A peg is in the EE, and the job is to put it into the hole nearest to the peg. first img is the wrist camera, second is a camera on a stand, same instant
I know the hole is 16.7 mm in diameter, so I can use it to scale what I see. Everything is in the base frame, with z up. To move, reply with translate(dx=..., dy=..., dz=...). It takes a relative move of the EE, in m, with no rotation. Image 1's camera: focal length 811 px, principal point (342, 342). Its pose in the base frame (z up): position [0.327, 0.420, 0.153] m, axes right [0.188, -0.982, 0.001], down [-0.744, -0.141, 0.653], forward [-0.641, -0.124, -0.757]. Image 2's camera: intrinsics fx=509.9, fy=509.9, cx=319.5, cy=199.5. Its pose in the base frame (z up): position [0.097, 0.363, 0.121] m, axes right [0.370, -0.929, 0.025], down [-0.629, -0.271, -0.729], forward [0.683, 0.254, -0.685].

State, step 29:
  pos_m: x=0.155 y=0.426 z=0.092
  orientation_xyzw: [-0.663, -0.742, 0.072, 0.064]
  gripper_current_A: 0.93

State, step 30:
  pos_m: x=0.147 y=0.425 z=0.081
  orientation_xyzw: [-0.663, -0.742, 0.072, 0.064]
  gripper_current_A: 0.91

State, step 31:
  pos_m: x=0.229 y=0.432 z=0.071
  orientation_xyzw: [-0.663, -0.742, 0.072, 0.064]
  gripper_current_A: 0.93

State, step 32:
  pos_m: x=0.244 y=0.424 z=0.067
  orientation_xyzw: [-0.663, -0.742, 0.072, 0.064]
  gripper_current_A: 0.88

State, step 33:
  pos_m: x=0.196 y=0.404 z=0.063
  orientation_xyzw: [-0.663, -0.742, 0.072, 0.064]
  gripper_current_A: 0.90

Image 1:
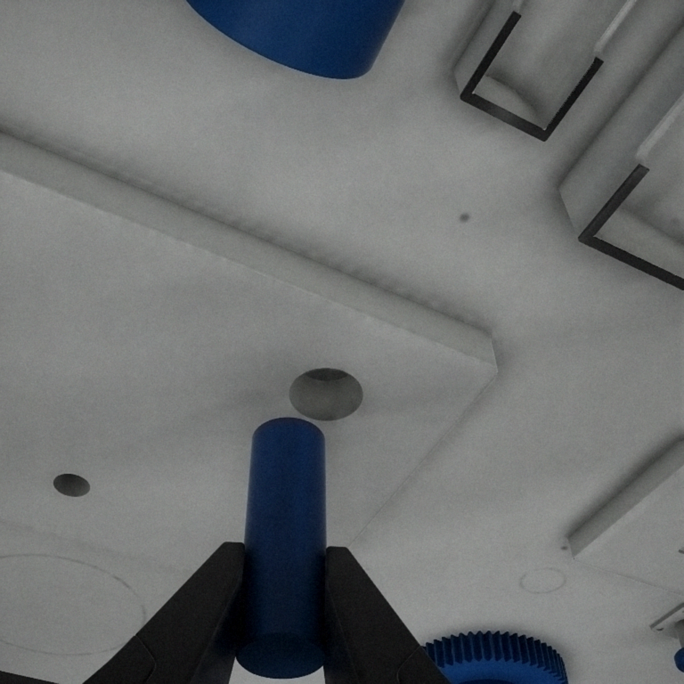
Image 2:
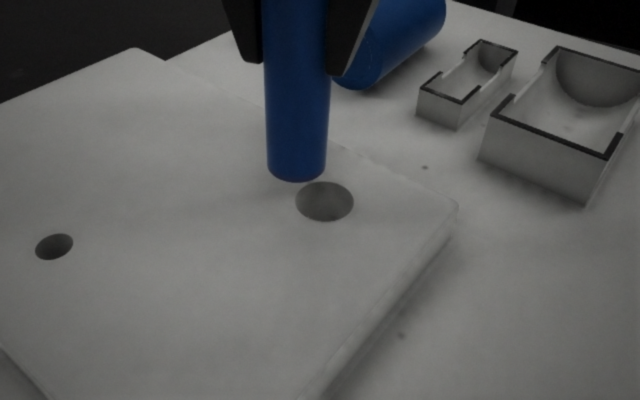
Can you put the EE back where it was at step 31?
translate(dx=0.033, dy=0.028, dz=0.008)
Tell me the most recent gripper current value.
0.90 A
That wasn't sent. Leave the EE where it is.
translate(dx=0.000, dy=0.000, dz=0.000)
